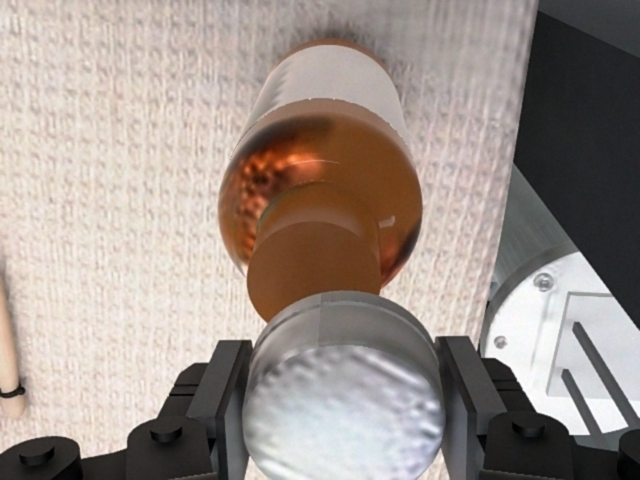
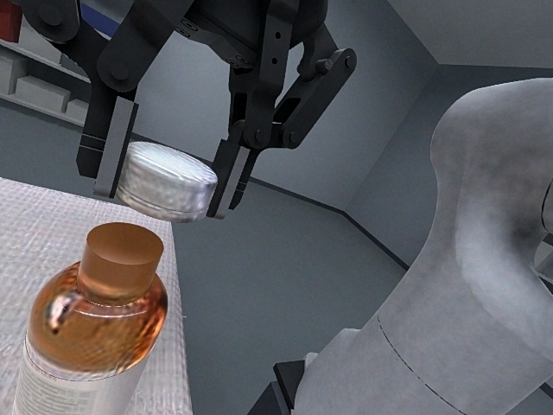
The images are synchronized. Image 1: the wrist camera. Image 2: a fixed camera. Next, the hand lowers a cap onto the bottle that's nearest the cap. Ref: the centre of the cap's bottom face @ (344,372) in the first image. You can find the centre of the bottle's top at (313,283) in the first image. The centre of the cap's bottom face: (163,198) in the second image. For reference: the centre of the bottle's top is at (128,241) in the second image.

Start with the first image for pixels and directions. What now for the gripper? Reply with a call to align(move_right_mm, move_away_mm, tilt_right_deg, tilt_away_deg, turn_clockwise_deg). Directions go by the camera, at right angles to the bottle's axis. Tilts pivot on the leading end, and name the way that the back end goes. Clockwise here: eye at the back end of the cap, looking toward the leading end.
align(-6.8, -5.5, 0, 0, 0)
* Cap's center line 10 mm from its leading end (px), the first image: (345,401)
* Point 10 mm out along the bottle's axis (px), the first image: (313,303)
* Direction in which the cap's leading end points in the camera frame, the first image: [0.01, -0.41, 0.91]
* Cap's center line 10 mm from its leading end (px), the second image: (170,179)
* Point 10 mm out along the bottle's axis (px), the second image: (134,225)
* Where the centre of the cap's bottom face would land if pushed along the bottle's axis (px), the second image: (143,250)
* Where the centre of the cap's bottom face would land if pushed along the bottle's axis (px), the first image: (341,302)

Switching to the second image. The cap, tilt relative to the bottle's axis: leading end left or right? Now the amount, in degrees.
0°
